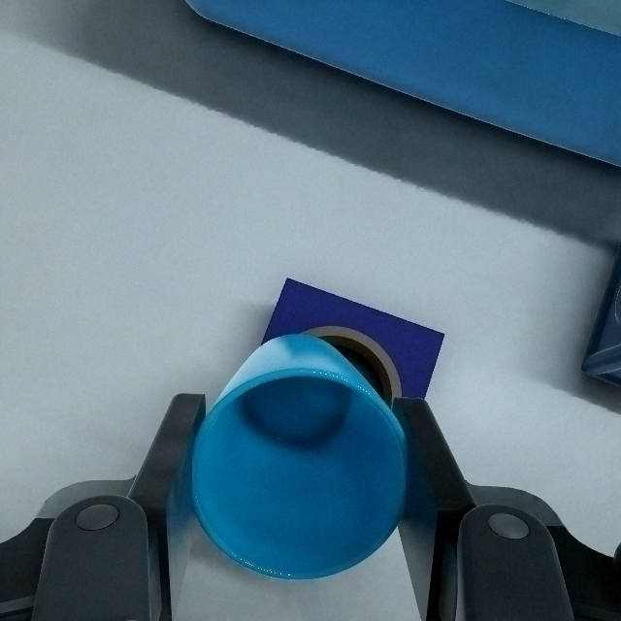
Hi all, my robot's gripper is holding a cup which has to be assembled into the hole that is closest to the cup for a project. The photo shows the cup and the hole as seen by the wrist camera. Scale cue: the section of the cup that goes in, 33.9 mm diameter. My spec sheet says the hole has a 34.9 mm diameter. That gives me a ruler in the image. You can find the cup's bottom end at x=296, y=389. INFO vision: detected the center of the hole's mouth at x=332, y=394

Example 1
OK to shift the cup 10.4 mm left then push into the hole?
Not yet. That move goes the wrong way. Swing the cup's back end 23 degrees up in the image, pivoting on its leading end. Shift the cup 10.4 mm right. Then slide it straight in.
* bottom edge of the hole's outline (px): x=332, y=456
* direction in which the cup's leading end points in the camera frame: [-0.04, -0.16, 0.99]
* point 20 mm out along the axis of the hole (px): x=336, y=386
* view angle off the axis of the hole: 7 degrees
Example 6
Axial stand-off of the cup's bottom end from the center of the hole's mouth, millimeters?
Unclear when looking along the axis: roughly 3 to 22 mm. A side view would settle it.
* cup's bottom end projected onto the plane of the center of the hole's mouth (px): x=296, y=395
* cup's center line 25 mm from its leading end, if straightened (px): x=296, y=378
